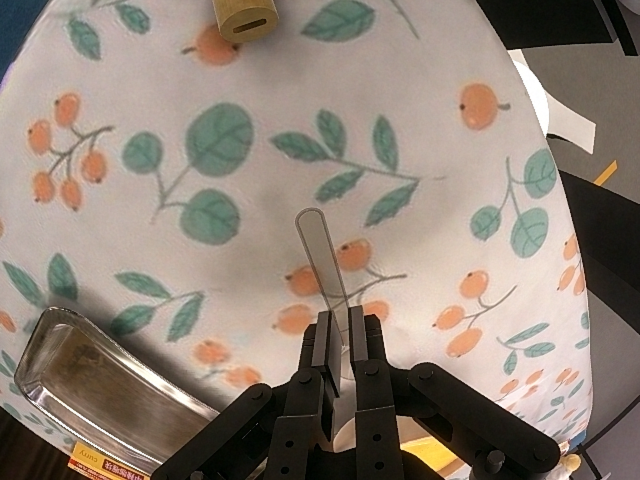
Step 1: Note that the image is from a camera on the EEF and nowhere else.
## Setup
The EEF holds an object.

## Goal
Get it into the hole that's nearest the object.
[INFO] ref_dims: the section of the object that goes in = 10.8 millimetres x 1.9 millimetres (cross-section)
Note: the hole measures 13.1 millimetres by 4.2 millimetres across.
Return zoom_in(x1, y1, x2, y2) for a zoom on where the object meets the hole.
zoom_in(130, 0, 510, 380)
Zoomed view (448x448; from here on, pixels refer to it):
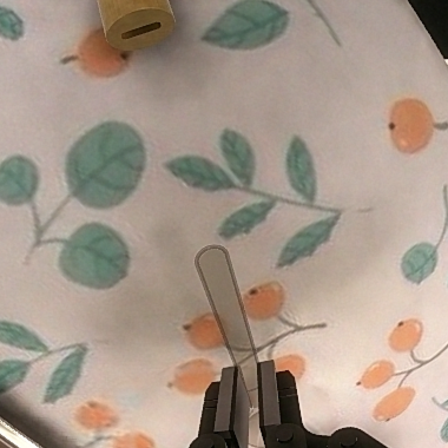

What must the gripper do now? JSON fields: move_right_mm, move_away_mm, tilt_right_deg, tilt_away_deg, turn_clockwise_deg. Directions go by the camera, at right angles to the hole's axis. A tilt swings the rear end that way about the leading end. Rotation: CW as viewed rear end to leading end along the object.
{"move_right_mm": -0.8, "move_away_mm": -6.6, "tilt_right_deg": -1, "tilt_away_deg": -33, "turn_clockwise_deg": -7}

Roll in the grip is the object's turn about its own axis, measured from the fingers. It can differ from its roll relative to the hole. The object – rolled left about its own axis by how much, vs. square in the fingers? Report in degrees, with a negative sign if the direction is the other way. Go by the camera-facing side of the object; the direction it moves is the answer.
-15
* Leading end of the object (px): (207, 246)
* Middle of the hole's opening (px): (140, 30)
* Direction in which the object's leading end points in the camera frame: [-0.24, -0.75, -0.61]
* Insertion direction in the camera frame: [-0.29, -0.95, -0.08]
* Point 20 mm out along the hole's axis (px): (155, 80)
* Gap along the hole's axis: 72.2 mm
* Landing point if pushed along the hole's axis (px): (146, 40)
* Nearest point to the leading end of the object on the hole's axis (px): (204, 246)
